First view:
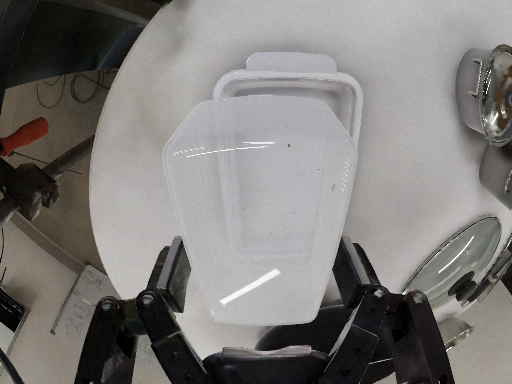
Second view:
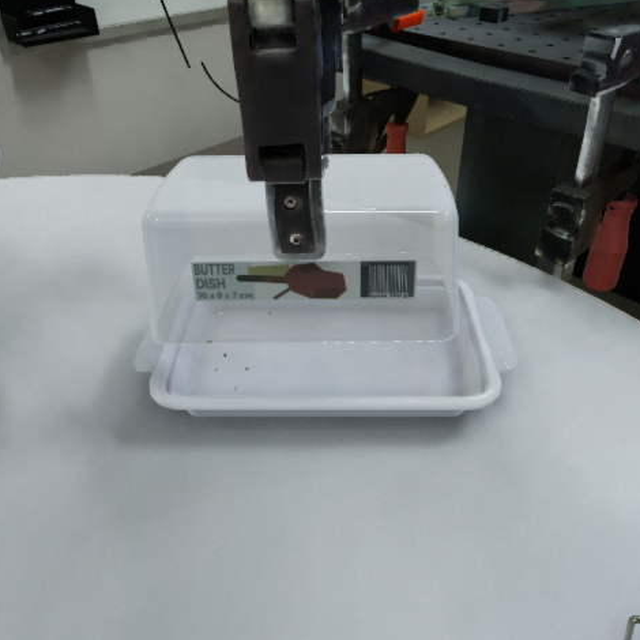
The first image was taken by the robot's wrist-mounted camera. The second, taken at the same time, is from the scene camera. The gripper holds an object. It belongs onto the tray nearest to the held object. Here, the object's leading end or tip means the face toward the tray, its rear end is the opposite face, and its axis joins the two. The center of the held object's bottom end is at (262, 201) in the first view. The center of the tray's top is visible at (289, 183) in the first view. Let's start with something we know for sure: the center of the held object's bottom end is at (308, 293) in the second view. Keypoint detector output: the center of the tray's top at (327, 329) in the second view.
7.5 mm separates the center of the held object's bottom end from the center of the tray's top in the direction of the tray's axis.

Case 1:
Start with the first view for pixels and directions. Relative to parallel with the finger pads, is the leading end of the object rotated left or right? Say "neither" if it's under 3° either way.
neither
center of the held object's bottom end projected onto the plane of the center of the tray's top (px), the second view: (308, 304)
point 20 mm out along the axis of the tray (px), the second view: (326, 297)
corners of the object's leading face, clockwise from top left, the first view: (188, 98), (332, 96), (310, 267), (216, 267)
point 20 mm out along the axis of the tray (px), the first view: (294, 197)

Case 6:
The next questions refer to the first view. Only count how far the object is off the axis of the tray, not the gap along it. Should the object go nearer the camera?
Yes
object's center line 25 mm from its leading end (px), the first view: (262, 223)
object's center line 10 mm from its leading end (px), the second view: (307, 277)
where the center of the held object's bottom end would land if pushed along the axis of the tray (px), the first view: (262, 195)

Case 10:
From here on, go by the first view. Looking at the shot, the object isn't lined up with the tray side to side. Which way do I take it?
Right

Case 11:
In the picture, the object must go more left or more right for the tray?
More right

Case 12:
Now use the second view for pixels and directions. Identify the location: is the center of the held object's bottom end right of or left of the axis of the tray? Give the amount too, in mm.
9.0 mm left

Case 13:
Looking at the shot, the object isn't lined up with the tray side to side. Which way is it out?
Left

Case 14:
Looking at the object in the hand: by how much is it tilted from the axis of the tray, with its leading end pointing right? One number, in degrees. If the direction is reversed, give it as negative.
0
